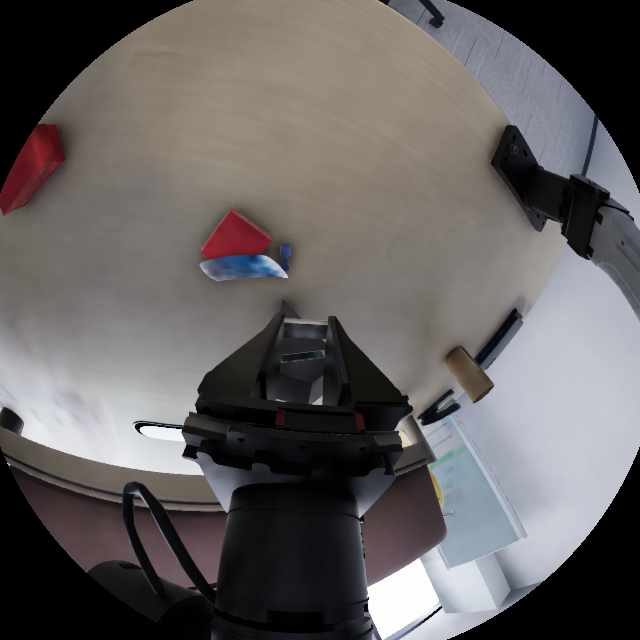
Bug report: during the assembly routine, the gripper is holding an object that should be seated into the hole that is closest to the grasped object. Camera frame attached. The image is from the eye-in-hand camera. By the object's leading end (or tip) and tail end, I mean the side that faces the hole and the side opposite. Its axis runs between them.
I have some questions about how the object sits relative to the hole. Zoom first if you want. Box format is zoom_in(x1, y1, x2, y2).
zoom_in(250, 290, 350, 390)
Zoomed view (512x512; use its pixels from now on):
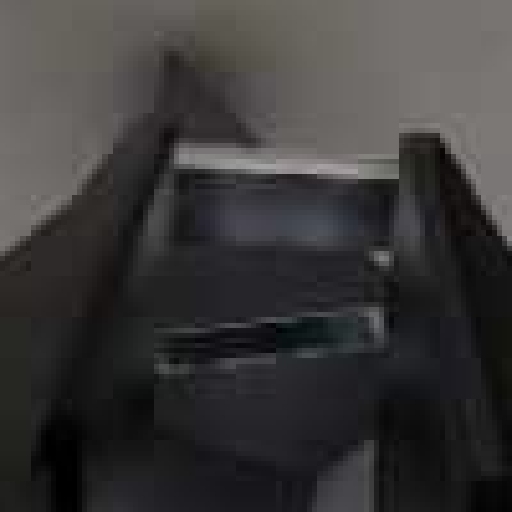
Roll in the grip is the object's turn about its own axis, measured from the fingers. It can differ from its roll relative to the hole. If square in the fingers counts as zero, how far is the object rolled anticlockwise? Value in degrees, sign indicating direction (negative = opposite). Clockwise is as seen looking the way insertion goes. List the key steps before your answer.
Across its leading end, its midline runs from (170, 228) to (397, 238)
Square in the fingers, that would run from (171, 220) to (398, 246)
So it's rolled about 6° anticlockwise
=> 6
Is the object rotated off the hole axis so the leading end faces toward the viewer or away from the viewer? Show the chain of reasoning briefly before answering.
If it were straight, the object would be seen about 49° from end-on
It's seen about 56° from end-on
Its tail end leans 56 - 49 = 7° away from the viewer, so its leading end points toward the viewer
=> toward
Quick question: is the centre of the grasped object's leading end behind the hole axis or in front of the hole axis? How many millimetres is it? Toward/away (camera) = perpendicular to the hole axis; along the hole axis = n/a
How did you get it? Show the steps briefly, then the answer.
Leading end at (285, 233), hole at (269, 340)
Gap along the axis ≈ 20.3 mm
Pushed straight in, it lands at (270, 340)
Its miss has a component of 0.3 px away from the viewer
Scale that way ≈ 5.04 px/mm
Offset = 0.3 / 5.04 = 0.1 mm
=> behind, 0.1 mm
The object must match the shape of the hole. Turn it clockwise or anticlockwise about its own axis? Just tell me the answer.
anticlockwise
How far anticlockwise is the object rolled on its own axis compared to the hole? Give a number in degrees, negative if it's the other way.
-11
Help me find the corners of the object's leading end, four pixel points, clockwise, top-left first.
(170, 215), (393, 226), (400, 252), (170, 241)
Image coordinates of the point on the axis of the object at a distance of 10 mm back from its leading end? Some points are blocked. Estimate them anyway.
(293, 169)
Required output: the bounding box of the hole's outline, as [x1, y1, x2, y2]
[157, 310, 380, 371]
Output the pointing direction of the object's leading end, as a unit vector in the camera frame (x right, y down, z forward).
[-0.14, 0.85, 0.50]
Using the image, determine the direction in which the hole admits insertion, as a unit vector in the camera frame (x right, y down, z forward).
[-0.14, 0.79, 0.60]
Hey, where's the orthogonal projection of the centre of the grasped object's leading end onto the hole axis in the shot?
(284, 233)
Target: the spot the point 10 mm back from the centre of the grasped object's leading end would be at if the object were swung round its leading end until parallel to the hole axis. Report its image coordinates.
(293, 174)
